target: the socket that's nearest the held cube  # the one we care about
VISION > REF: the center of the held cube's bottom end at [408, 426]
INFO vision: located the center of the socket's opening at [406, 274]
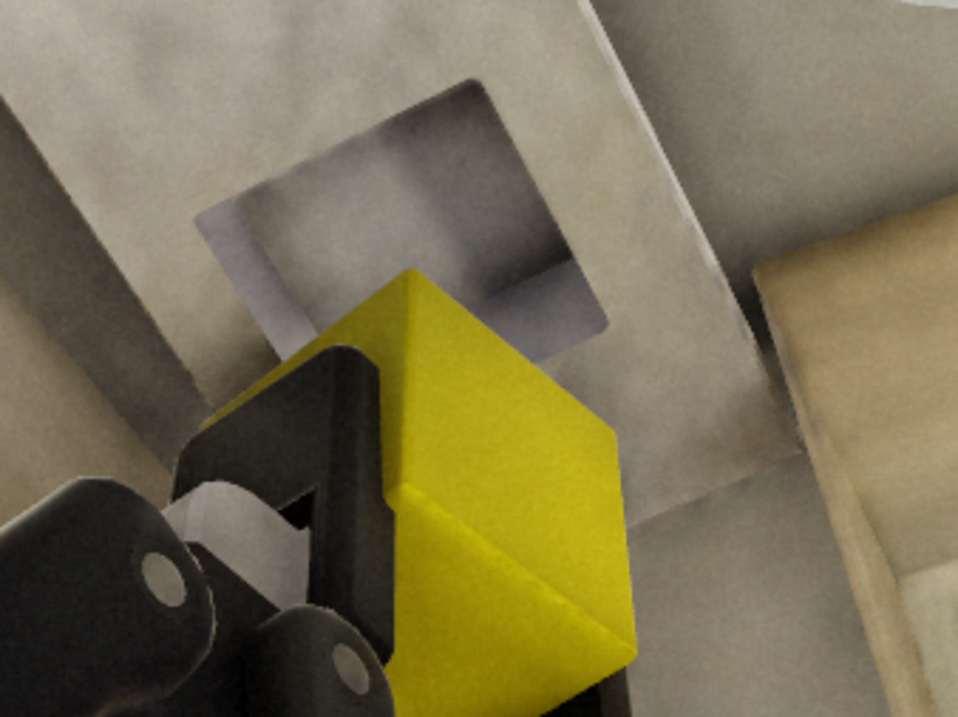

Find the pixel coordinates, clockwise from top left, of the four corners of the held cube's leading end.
[196, 423], [411, 259], [619, 429], [406, 571]
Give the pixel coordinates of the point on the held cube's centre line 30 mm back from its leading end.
[403, 657]
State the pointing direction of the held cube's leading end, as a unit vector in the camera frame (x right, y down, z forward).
[-0.01, -0.64, 0.77]
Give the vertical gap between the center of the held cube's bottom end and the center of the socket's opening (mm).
7 mm
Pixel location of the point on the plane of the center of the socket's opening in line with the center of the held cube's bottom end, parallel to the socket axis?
[405, 389]
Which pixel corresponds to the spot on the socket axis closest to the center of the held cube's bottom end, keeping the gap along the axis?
[410, 308]
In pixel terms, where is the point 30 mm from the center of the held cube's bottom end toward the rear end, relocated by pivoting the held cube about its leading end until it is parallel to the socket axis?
[426, 608]
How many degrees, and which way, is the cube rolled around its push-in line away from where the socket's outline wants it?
17° counterclockwise.
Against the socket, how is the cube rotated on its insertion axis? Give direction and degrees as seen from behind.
Anticlockwise 17°
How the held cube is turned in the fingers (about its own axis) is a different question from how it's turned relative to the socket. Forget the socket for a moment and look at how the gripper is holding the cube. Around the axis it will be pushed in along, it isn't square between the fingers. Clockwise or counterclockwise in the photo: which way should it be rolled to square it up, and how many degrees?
clockwise, 5 degrees
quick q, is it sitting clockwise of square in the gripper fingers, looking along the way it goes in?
no
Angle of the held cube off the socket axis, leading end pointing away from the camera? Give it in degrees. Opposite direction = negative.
-11
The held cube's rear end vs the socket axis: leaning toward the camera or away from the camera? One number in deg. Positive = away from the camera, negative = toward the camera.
11
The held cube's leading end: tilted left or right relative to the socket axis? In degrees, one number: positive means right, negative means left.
5
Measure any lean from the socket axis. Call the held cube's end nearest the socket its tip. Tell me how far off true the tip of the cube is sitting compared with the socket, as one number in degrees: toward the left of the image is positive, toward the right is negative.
-5°
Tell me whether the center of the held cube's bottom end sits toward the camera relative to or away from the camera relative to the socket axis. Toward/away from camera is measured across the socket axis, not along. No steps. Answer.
Away
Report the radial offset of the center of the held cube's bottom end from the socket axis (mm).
13 mm
